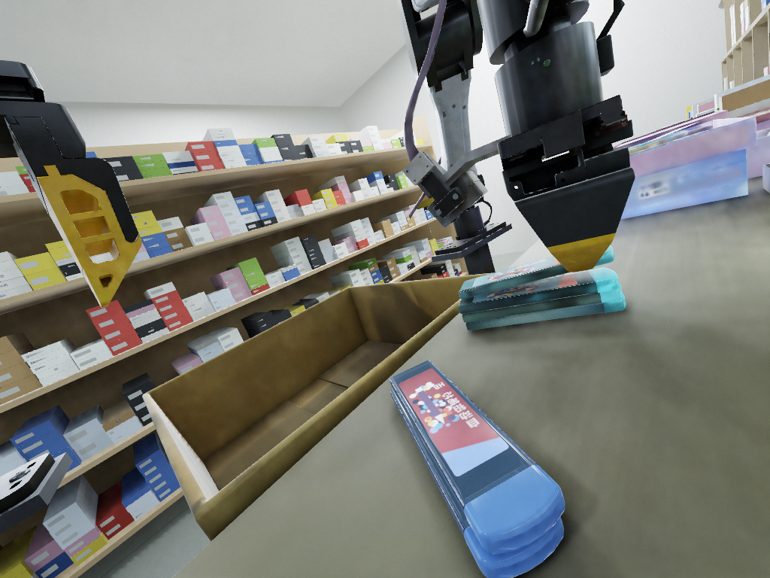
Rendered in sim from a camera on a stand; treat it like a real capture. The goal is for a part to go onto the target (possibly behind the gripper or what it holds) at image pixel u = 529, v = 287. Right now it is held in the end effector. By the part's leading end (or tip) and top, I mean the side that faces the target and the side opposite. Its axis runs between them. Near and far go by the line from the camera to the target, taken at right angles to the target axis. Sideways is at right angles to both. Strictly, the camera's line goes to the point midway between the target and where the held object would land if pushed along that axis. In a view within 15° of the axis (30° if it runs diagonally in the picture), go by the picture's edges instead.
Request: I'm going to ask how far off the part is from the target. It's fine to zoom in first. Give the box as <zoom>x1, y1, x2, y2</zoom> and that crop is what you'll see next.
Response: <zoom>420, 130, 710, 420</zoom>
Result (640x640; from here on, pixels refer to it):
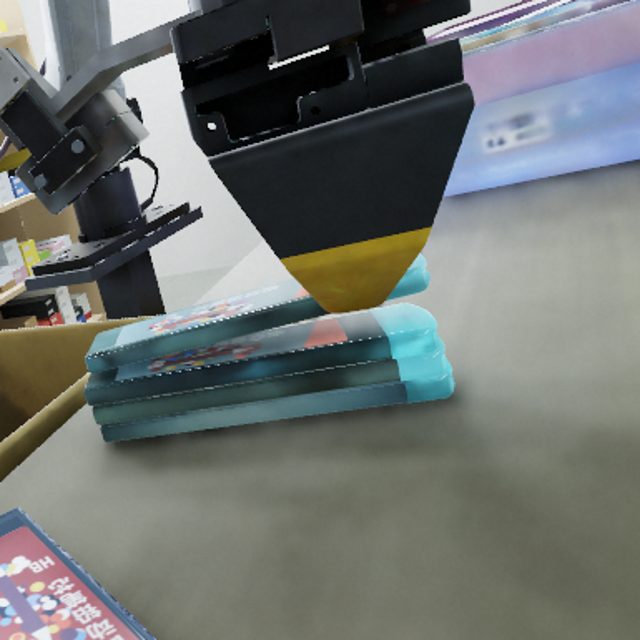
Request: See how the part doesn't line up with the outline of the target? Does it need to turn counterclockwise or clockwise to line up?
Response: counterclockwise
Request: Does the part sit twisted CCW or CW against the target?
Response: It sits twisted 2° CW.
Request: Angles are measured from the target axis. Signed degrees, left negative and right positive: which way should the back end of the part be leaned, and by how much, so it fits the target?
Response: +5°
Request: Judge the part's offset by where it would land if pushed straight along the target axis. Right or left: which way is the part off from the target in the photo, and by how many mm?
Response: Right, 2 mm
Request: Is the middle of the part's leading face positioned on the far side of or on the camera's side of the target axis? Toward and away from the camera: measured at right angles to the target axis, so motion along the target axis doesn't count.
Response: Far side
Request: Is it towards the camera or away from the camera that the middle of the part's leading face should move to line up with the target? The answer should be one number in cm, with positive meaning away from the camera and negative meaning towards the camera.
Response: -0.8
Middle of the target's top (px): (240, 346)
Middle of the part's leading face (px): (242, 324)
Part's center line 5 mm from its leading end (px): (238, 312)
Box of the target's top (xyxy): [83, 304, 435, 386]
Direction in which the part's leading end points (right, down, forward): [0.40, 0.90, 0.19]
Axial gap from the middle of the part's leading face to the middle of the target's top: 0.6 cm
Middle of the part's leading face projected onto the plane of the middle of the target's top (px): (245, 338)
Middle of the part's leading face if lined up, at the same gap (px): (236, 332)
